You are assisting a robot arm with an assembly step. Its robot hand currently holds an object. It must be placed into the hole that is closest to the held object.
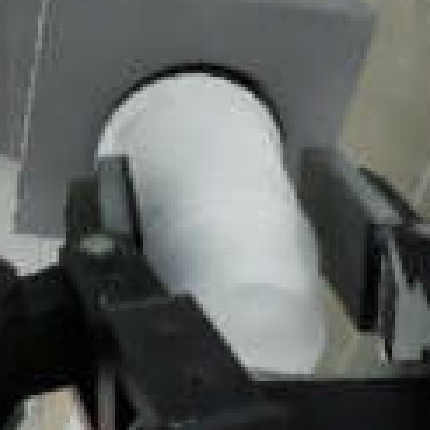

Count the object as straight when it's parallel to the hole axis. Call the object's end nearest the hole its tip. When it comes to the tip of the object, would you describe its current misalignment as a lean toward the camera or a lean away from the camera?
Away
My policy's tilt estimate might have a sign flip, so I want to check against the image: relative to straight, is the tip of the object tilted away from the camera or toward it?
The tip is tilted away from the camera.
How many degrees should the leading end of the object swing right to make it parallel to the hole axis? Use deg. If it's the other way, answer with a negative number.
+1
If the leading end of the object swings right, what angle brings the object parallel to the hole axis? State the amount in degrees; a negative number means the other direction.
+1
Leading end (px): (188, 158)
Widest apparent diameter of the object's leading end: 183 px
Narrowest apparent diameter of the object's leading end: 160 px
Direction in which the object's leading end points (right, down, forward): [-0.04, -0.36, 0.93]
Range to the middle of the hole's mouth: 20.8 cm
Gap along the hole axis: 2.6 mm
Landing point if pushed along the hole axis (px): (186, 153)
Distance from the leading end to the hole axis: 2.4 mm
